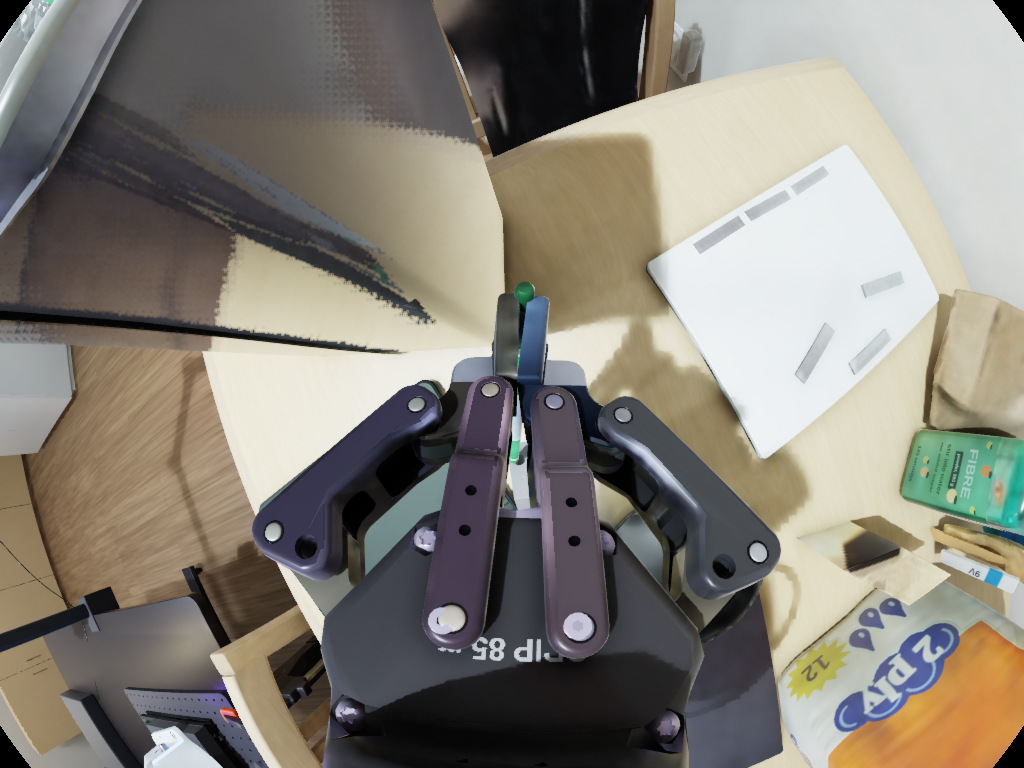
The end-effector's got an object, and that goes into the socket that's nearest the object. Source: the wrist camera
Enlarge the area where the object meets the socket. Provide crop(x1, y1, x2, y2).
crop(460, 430, 560, 530)
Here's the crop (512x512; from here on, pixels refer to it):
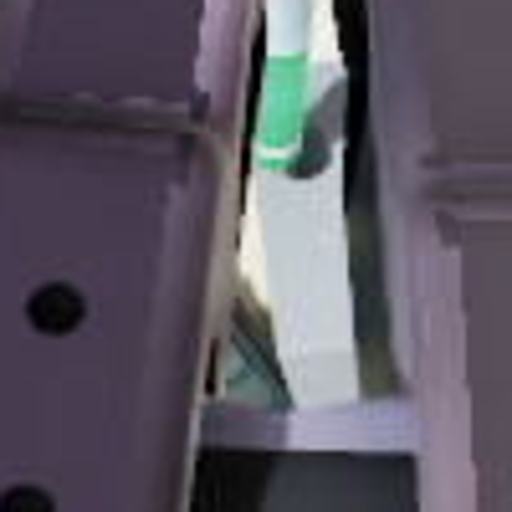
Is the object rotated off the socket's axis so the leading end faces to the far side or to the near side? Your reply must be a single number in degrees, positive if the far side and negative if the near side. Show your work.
Leading end at (271, 172)
50 mm back along its center line: (280, 48)
If it were straight, that would be at (225, 11)
The difference has a component of 47.0 px to the near side
At about 7.48 px/mm, that's 47.0 / 7.48 = 6.3 mm
Its rear end leans asin(6.3 / 50) = 7° that way, so its leading end points to the far side
Answer: 7
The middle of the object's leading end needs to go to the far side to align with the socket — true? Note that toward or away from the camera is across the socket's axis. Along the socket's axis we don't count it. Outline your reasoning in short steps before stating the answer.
Leading end at (271, 172), socket at (303, 153)
Gap along the axis ≈ 3.0 mm
Pushed straight in, it lands at (274, 180)
Its miss has a component of 19.3 px to the near side
Scale that way ≈ 6.47 px/mm
Offset = 19.3 / 6.47 = 3.0 mm
Answer: yes
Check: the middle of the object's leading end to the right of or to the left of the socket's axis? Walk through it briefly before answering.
Leading end at (271, 172), socket at (303, 153)
Gap along the axis ≈ 3.0 mm
Pushed straight in, it lands at (274, 180)
Its miss has a component of 35.3 px left
Scale that way ≈ 7.1 px/mm
Offset = 35.3 / 7.1 = 5.0 mm
Answer: left
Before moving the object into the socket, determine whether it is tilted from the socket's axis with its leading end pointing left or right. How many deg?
6° left
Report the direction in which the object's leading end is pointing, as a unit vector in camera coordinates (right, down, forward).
[-0.02, 0.47, 0.88]
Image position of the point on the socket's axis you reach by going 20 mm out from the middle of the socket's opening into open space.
(288, 94)
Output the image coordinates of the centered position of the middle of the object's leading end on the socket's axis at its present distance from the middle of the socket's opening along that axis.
(301, 144)
